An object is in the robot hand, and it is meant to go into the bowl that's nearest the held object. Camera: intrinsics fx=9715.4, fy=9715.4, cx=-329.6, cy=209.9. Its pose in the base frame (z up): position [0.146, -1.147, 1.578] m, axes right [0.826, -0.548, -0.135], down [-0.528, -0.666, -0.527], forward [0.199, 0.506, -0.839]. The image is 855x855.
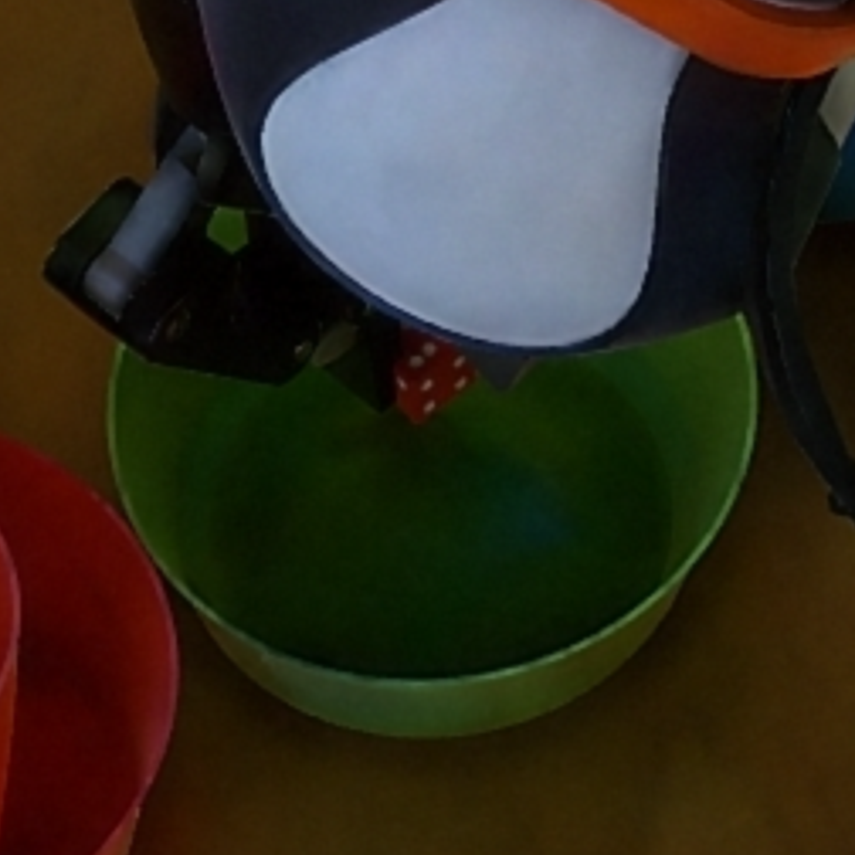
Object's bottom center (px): (424, 378)
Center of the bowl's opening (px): (430, 403)
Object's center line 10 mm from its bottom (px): (419, 350)
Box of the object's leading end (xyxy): [367, 330, 480, 427]
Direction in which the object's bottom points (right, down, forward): [0.14, 0.52, 0.84]
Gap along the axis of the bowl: 6.8 mm
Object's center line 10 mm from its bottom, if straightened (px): (420, 350)
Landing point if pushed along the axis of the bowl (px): (426, 397)
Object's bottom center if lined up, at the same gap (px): (428, 384)
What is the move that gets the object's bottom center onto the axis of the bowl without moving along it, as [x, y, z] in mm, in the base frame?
[-0.1, -1.5, 0.0]
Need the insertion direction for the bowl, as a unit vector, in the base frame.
[0.00, 0.00, -1.00]
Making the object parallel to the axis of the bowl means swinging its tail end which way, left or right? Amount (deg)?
0 degrees
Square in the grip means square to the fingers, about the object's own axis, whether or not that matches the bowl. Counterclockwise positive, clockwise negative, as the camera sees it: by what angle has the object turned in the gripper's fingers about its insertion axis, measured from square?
-6°
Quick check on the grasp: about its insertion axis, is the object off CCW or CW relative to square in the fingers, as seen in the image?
CW
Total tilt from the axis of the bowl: 0 degrees
